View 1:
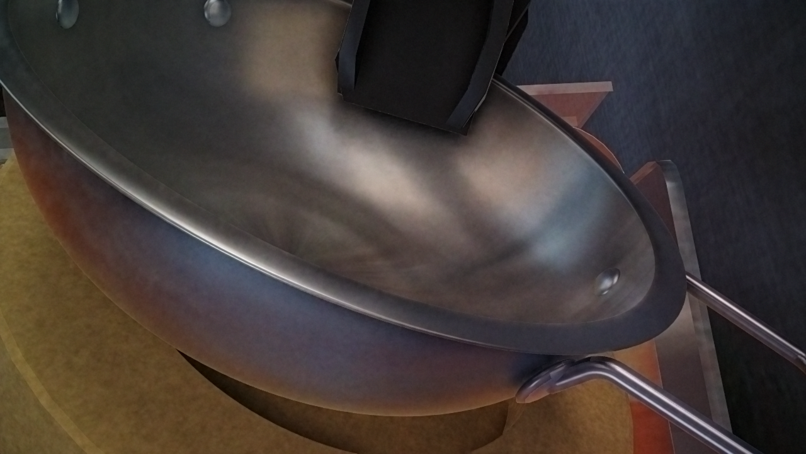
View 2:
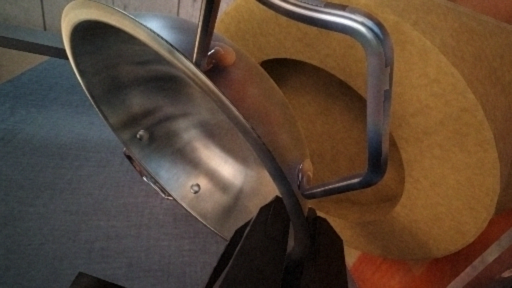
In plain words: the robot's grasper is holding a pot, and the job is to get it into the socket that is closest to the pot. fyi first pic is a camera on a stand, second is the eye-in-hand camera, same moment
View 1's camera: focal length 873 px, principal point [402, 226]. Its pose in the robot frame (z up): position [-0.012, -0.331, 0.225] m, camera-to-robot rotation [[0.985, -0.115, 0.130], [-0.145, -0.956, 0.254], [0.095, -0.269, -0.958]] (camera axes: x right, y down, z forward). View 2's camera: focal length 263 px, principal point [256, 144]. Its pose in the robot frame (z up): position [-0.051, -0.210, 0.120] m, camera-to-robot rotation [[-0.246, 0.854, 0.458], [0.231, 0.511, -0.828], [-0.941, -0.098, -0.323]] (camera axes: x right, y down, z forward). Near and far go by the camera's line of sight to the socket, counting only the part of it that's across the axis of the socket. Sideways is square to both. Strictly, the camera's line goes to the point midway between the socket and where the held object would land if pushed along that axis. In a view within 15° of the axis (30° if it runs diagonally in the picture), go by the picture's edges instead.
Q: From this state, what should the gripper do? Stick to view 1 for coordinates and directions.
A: Tilt the pot's tail end 5.1° closer to the camera, pivoting on its leading end. Move the pot 9.6 mm right and 28.3 mm farther from the camera. Then guide it straight in.
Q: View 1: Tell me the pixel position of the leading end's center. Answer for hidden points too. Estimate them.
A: [284, 272]
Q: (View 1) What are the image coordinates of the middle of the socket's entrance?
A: [345, 280]
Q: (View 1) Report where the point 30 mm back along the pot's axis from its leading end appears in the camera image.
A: [363, 100]
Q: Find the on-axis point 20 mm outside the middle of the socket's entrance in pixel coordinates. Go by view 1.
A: [389, 198]
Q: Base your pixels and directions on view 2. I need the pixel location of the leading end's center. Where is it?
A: [234, 112]
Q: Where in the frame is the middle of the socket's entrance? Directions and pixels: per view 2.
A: [303, 149]
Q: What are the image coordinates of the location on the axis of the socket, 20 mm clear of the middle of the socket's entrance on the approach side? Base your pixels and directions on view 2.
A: [273, 178]
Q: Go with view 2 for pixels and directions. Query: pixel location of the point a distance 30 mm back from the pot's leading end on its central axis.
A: [175, 163]
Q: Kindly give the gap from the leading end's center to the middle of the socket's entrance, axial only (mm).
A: 16.5 mm
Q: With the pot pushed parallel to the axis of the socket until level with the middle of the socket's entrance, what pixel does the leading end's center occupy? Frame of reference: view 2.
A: [263, 91]
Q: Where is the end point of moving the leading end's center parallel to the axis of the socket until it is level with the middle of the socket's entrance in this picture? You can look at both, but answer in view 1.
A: [248, 346]
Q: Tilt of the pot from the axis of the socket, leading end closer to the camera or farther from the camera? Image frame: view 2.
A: Farther
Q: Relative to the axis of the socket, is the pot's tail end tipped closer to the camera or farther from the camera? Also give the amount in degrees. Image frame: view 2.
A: Closer, 2.2°
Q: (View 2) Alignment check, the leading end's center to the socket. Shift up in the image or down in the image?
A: Down
